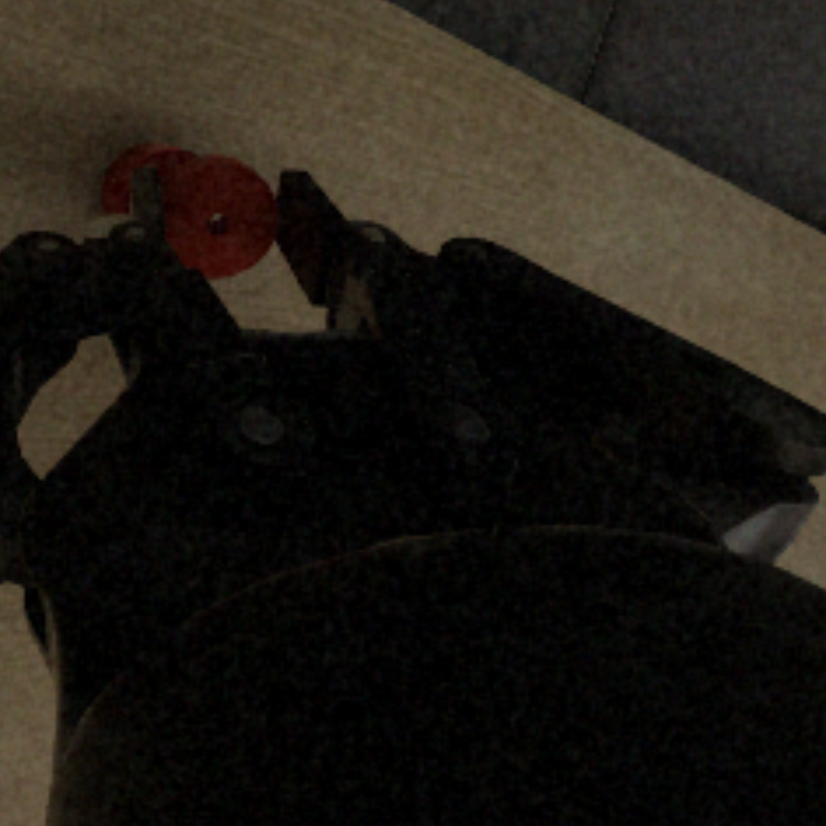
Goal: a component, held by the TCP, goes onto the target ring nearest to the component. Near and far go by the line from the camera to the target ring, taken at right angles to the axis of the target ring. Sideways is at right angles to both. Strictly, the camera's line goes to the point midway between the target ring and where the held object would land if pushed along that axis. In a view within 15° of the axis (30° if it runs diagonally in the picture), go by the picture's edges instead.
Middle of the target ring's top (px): (171, 203)
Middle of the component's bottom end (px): (210, 211)
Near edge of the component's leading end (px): (159, 183)
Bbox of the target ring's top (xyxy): [121, 148, 218, 257]
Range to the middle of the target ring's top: 19.2 cm
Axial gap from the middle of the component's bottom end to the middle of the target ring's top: 17.9 mm
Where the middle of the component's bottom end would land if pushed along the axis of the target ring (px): (179, 198)
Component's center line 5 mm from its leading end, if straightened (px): (220, 215)

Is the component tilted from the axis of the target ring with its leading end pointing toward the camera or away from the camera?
Away

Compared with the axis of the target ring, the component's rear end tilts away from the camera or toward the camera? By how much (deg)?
18.8° toward

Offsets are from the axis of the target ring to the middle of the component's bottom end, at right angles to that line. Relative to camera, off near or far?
Far

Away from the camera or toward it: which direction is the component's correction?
Toward the camera.

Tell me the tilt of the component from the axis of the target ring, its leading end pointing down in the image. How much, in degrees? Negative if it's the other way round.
-16.6

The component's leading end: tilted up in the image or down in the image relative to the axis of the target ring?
Up
